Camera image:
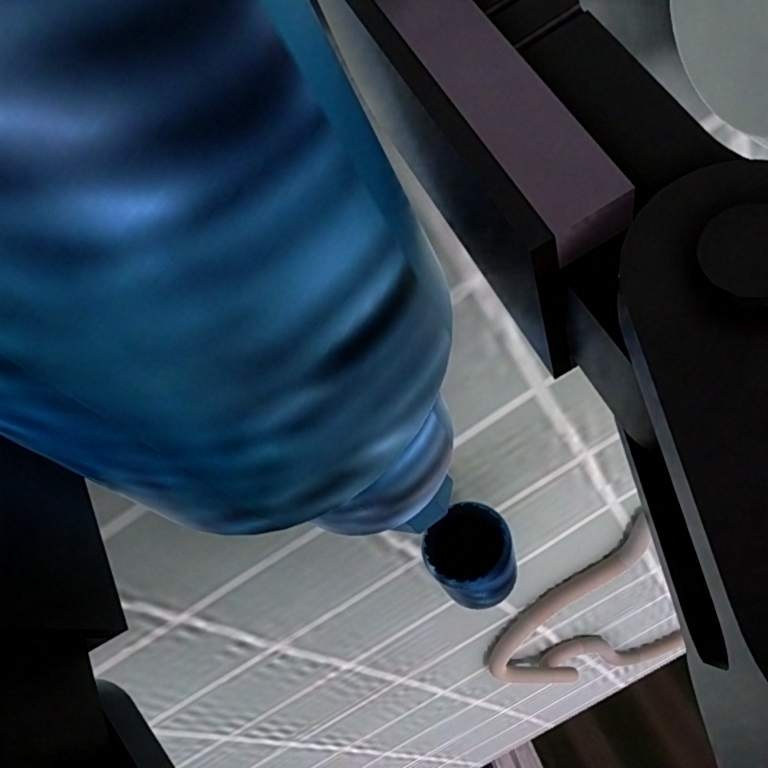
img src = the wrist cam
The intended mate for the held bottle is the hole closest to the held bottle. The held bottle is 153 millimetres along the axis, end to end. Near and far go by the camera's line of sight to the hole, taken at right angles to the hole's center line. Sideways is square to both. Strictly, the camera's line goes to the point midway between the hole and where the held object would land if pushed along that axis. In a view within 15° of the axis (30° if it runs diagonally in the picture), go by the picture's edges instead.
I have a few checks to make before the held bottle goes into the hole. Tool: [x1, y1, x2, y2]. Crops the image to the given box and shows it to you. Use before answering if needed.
[130, 210, 590, 670]
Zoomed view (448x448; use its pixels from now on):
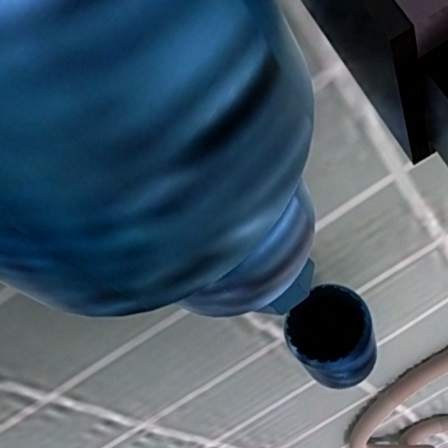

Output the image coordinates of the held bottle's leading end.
(274, 275)

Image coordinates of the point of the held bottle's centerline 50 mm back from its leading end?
(142, 141)

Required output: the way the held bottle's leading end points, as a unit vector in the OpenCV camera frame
[0.33, 0.44, 0.84]

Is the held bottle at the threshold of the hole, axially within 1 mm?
no

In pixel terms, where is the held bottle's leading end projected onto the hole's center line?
(295, 258)

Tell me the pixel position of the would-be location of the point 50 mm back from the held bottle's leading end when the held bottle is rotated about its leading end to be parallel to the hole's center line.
(175, 95)

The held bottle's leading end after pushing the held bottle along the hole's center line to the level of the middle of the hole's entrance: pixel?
(308, 337)

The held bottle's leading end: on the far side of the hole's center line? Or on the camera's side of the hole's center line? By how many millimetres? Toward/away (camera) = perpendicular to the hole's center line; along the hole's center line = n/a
camera's side, 1.1 mm

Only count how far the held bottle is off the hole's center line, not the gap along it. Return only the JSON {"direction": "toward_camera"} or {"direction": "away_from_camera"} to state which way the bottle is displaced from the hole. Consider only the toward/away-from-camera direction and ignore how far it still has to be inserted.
{"direction": "toward_camera"}

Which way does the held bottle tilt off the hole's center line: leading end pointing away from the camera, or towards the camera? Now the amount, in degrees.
away, 4°

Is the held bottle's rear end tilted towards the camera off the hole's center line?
yes

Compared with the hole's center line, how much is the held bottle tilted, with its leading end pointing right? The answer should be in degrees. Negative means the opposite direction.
6
